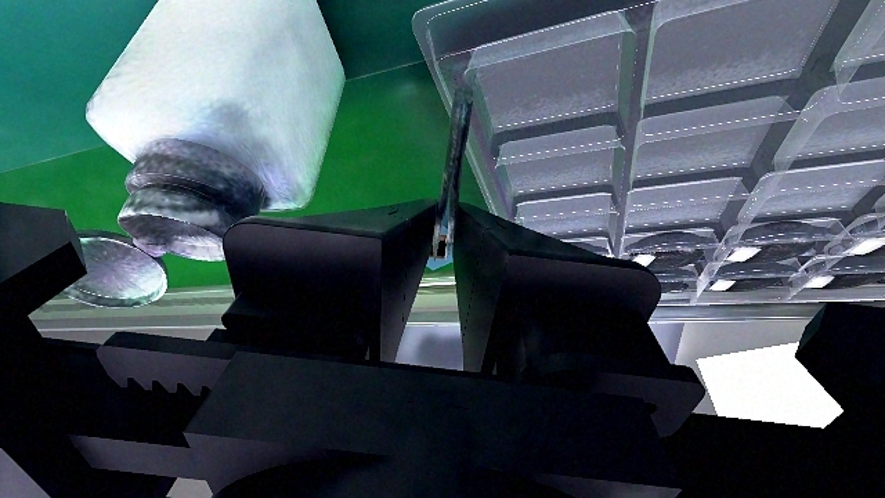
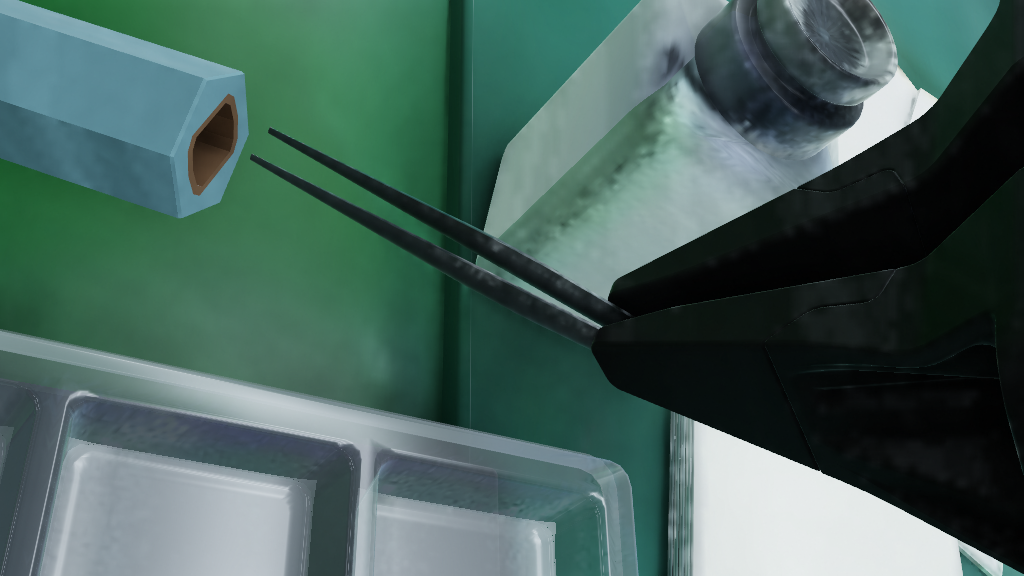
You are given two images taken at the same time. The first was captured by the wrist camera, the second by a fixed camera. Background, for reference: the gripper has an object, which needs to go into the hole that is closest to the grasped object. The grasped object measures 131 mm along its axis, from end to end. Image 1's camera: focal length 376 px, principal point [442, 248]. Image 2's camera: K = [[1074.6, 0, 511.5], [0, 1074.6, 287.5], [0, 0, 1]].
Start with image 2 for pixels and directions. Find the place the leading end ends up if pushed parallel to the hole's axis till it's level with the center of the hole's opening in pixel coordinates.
[200, 123]
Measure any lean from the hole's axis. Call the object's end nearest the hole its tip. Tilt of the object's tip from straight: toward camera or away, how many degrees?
Toward, 11°
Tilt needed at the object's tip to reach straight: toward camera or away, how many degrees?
Away, 11°
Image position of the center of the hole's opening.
[213, 144]
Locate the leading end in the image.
[260, 143]
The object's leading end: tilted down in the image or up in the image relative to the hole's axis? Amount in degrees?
Up, 10°
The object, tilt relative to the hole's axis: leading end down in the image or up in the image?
Up
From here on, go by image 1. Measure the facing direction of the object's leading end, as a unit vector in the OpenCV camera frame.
[-0.04, 0.28, 0.96]
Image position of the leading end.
[440, 259]
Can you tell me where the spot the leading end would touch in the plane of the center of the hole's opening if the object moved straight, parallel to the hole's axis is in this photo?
[439, 259]
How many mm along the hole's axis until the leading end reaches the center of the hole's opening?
11 mm
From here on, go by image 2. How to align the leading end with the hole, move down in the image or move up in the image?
Down
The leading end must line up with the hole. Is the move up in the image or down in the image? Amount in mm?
Down, 3 mm
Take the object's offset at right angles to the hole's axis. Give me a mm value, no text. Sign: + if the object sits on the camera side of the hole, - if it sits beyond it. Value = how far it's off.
8
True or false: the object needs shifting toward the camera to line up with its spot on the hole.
False
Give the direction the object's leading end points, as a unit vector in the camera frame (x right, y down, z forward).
[-0.88, -0.47, -0.08]
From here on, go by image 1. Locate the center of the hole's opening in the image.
[435, 246]
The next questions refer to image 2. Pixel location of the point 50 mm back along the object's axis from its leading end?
[531, 289]
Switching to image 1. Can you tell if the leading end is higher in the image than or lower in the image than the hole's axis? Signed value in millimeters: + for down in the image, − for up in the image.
+8
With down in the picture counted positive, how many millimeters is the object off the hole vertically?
8 mm
